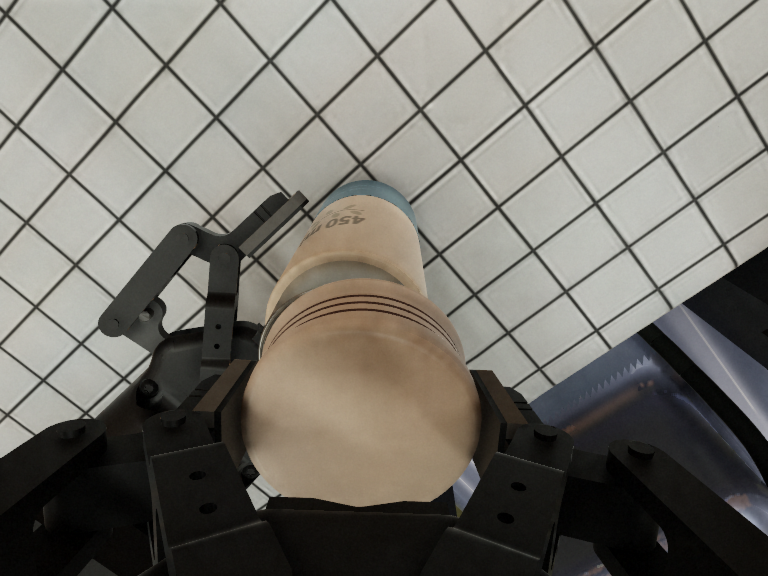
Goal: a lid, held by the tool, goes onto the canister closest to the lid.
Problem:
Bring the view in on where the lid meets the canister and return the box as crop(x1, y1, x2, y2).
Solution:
crop(210, 150, 610, 550)
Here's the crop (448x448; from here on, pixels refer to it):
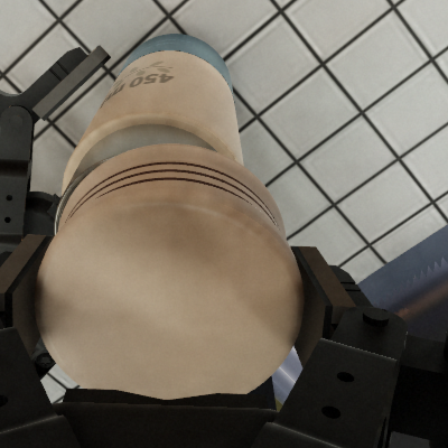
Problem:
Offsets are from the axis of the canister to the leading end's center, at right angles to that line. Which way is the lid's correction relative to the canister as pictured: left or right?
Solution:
Left
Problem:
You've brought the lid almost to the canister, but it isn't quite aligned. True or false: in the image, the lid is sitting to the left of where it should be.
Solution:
False
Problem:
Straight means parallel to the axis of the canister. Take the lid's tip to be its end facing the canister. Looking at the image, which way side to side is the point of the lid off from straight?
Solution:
Left
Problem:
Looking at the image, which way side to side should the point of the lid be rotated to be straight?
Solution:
Right
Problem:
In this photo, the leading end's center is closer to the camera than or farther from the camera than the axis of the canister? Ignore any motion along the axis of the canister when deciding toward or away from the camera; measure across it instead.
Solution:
Closer
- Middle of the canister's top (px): (147, 239)
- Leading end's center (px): (172, 248)
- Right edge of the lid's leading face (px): (282, 261)
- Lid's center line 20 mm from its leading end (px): (170, 290)
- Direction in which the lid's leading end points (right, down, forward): [-0.02, -0.38, 0.92]
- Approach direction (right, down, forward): [0.02, -0.38, 0.92]
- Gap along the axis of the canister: 8.3 mm
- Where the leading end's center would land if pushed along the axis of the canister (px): (173, 233)
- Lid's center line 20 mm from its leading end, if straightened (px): (167, 290)
